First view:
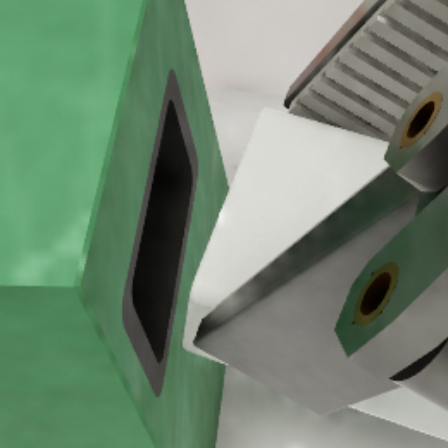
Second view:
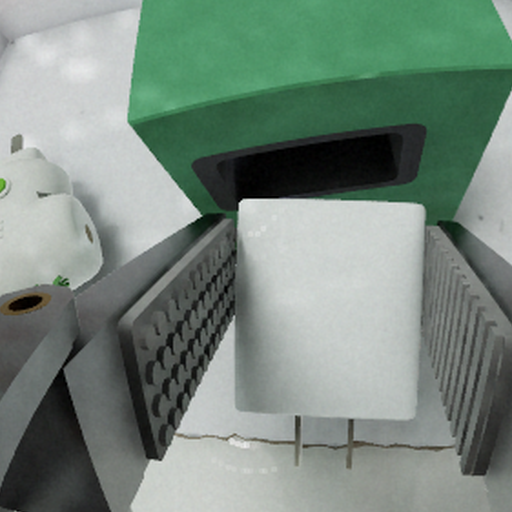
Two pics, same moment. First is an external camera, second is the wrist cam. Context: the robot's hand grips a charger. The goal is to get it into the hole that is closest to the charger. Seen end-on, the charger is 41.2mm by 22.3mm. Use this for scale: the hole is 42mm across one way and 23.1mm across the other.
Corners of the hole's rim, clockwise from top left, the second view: (212, 162), (404, 131), (397, 180), (238, 205)
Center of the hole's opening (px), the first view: (165, 228)
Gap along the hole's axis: 8.7 mm
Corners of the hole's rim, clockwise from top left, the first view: (170, 92), (193, 176), (160, 370), (129, 296)
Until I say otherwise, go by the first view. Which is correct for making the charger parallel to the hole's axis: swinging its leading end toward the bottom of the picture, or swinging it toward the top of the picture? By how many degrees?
17° down
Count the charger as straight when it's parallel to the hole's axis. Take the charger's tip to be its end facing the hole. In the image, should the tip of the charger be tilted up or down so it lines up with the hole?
down
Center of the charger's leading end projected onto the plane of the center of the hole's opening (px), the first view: (172, 225)
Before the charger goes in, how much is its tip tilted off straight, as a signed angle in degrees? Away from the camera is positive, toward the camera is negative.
-6°
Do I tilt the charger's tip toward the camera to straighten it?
No.
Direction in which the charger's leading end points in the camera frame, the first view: [-0.93, -0.30, 0.19]
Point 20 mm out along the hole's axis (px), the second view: (324, 248)
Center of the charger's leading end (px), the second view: (333, 207)
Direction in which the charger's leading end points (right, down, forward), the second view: [0.04, -1.00, -0.06]
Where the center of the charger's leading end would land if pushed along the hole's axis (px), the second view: (328, 175)
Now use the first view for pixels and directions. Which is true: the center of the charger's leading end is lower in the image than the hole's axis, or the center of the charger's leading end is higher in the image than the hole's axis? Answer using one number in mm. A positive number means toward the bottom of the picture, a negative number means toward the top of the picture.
-0.5
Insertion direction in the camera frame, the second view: [-0.14, -0.97, 0.21]
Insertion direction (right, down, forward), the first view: [-0.95, 0.00, 0.30]
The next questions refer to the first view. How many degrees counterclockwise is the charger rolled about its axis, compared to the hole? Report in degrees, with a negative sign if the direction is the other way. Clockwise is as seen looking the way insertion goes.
0
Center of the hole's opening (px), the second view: (312, 170)
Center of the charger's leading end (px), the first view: (221, 225)
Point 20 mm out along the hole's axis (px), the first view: (283, 228)
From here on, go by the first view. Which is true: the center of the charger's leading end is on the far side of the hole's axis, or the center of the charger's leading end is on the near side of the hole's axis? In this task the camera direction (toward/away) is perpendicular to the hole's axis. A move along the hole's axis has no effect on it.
Far side
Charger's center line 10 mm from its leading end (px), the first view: (277, 243)
